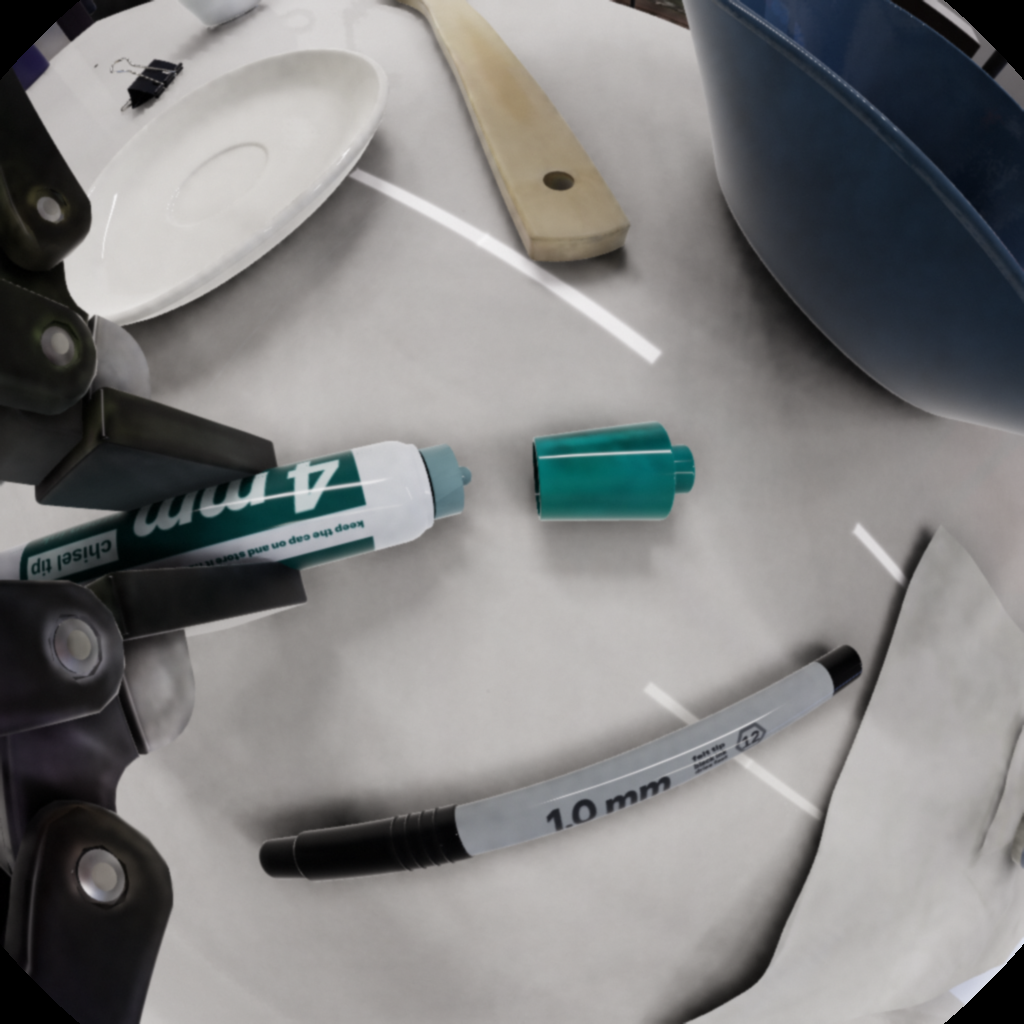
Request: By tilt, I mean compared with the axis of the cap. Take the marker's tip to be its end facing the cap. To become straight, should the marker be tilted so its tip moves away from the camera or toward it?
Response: It should be tilted so its tip moves toward the camera.
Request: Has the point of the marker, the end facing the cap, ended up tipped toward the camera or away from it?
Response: Away from it
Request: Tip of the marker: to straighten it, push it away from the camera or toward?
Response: Toward
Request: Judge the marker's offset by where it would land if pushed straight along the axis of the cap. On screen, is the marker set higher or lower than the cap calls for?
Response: higher
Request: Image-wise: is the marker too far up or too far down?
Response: Too far up
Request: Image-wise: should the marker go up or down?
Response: Down
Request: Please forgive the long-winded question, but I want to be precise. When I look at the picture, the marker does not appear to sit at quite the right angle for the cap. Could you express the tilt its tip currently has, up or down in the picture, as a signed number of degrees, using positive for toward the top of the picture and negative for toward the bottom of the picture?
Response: +8.1°
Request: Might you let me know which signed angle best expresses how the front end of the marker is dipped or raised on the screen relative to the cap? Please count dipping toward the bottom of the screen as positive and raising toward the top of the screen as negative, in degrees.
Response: -8.1°
